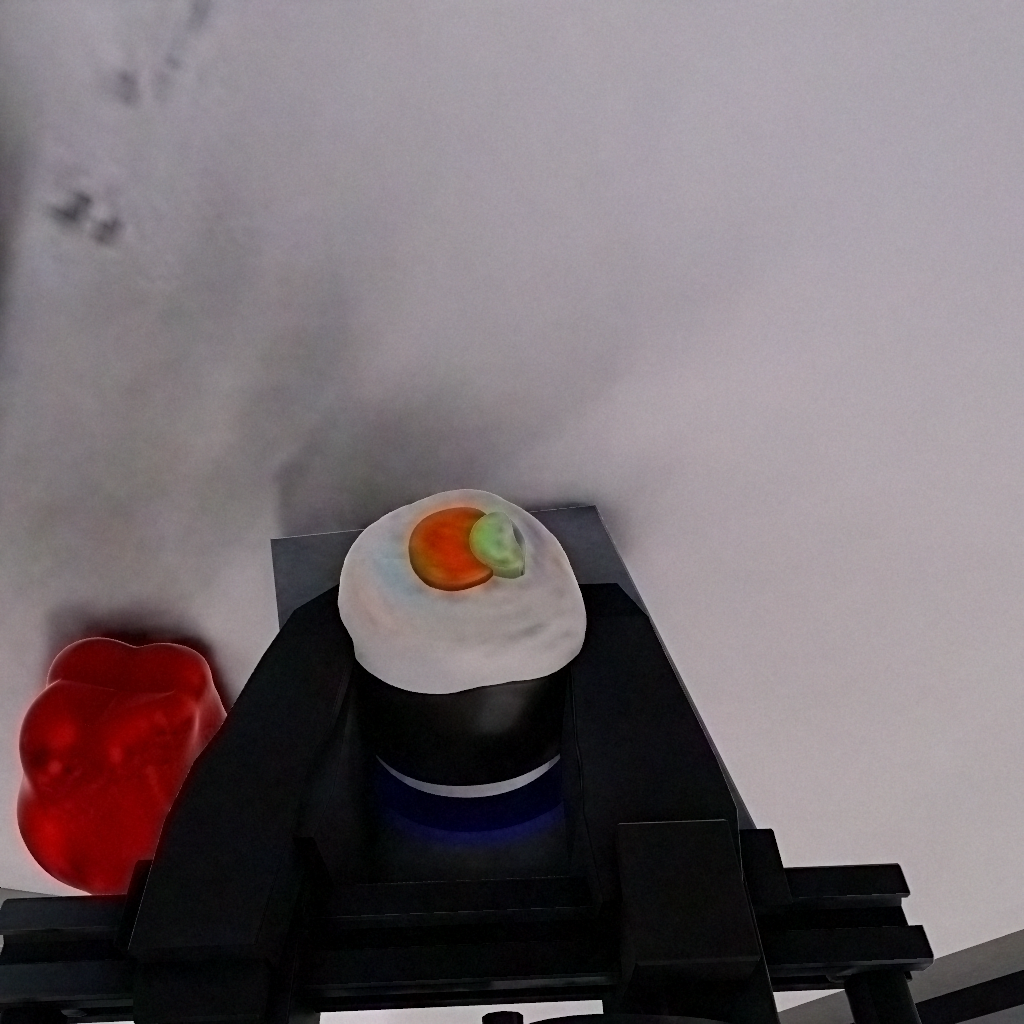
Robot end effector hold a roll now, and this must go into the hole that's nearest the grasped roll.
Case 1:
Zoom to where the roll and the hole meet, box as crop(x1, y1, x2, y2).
crop(210, 430, 680, 900)
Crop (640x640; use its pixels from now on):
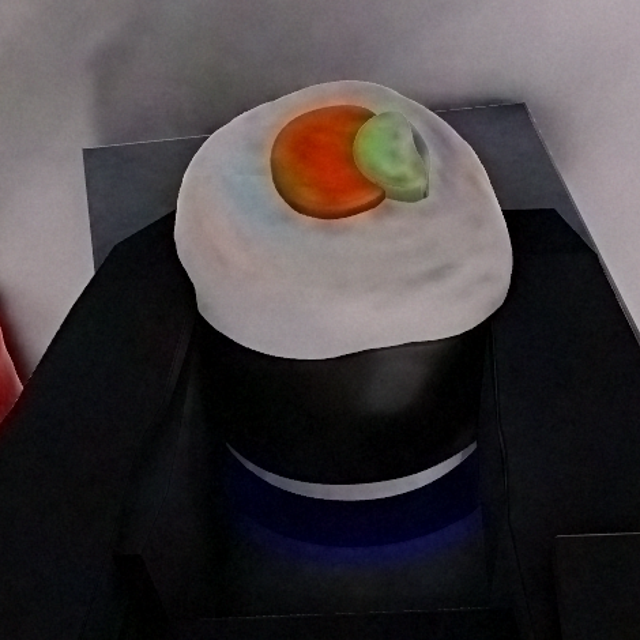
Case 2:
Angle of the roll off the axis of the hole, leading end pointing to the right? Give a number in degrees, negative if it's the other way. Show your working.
Leading end at (354, 378)
30 mm back along its center line: (346, 208)
If it were straight, that would be at (384, 217)
The difference has a component of 39.5 px to the left
At about 9.93 px/mm, that's 39.5 / 9.93 = 4.0 mm
Its rear end leans asin(4.0 / 30) = 8° that way, so its leading end points to the right
Answer: 8
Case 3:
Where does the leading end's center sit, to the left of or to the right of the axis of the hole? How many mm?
0.5 mm left
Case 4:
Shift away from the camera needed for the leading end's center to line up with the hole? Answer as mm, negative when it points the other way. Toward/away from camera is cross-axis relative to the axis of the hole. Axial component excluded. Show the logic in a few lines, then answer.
Leading end at (354, 378), hole at (354, 405)
Gap along the axis ≈ 2.5 mm
Pushed straight in, it lands at (352, 390)
Its miss has a component of 14.4 px further from the camera
Scale that way ≈ 7.34 px/mm
Offset = 14.4 / 7.34 = 2.0 mm
Answer: -2.0
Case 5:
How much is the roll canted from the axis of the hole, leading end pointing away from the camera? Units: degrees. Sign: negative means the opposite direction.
-1
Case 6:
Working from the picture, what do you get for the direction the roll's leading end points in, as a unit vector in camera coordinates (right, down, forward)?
[-0.01, 0.74, 0.67]
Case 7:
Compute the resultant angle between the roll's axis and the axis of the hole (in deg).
8
